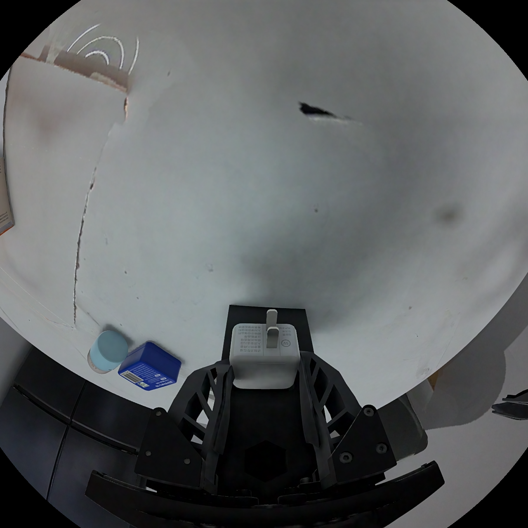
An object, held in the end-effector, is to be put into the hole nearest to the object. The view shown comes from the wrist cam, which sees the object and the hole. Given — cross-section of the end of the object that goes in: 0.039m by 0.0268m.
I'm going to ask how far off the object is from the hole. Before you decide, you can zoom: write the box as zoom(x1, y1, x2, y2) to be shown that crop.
zoom(160, 280, 310, 430)
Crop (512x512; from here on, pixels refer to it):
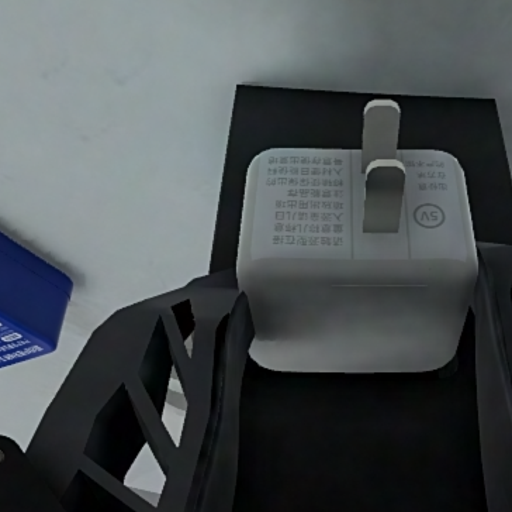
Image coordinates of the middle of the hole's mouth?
(358, 317)
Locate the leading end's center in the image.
(350, 320)
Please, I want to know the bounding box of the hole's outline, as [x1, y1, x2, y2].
[255, 257, 459, 377]
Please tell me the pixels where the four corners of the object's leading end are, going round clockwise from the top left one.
(269, 267), (430, 268), (440, 374), (261, 373)
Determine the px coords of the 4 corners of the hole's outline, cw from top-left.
(264, 257), (447, 264), (459, 377), (255, 372)
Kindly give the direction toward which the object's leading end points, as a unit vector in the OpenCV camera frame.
[-0.04, 0.86, 0.51]
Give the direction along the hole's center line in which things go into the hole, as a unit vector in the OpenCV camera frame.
[-0.09, 0.84, 0.54]
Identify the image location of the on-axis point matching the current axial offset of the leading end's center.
(359, 307)
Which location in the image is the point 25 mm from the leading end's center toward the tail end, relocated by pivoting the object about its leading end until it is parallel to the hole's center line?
(362, 253)
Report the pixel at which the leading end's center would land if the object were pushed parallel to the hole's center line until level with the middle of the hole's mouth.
(348, 329)
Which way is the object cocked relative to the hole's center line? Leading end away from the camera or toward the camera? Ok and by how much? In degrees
1.4° toward
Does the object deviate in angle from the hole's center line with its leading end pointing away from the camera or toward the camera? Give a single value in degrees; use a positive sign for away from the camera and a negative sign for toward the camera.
-1.4
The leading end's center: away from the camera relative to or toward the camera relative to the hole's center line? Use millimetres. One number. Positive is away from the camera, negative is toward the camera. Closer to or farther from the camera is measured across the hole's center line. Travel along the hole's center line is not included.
-3.3
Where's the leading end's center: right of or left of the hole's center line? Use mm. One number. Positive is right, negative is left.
-1.4
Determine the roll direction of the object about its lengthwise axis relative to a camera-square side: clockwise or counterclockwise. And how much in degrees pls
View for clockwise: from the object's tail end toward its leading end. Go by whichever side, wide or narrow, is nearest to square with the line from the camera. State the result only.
3.8° counterclockwise
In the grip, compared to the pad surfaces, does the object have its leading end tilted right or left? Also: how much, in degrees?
0.1° right
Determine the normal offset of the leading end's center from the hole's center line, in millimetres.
3.6
